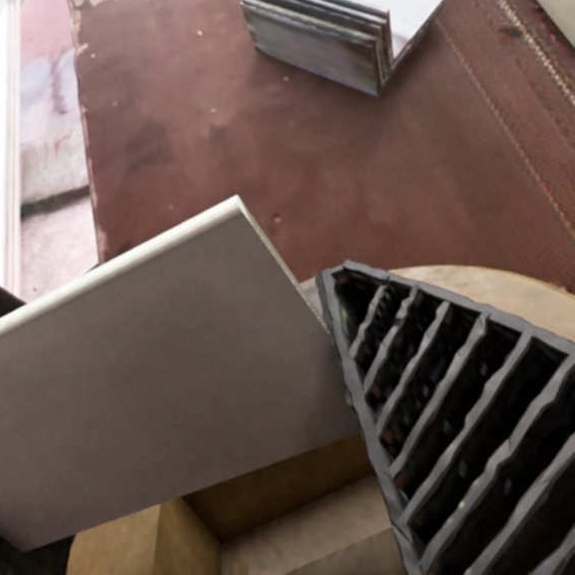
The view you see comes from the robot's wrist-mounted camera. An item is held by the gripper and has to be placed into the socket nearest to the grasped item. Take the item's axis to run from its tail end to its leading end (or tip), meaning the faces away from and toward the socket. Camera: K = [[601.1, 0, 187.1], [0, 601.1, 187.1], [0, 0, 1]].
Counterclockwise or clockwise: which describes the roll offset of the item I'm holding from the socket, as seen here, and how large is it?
Clockwise, 6°.

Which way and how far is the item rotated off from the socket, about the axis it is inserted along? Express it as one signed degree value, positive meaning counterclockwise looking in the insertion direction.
-6°

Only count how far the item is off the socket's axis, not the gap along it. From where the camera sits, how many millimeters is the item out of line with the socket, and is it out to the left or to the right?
7.5 mm, to the left

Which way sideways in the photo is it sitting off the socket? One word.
left

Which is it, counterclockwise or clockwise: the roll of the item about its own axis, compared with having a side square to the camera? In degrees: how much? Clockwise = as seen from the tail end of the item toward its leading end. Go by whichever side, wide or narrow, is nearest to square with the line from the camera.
34 degrees clockwise

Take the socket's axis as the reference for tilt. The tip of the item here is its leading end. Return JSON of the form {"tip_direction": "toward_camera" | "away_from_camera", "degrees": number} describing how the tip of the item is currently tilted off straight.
{"tip_direction": "away_from_camera", "degrees": 9}

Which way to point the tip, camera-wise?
Toward the camera.

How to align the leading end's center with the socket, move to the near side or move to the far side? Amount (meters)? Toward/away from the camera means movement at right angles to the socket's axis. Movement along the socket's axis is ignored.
0.0003 m to the far side
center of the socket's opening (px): (303, 473)
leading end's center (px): (191, 407)
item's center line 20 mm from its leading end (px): (114, 322)
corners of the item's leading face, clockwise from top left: (66, 397), (346, 272), (390, 423), (23, 553)
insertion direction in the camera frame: [0.56, 0.79, 0.24]
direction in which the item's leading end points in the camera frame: [0.54, 0.74, 0.40]

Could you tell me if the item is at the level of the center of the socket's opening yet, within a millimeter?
no
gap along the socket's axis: 0.0229 m
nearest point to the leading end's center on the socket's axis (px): (228, 374)
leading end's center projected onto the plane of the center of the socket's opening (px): (269, 506)
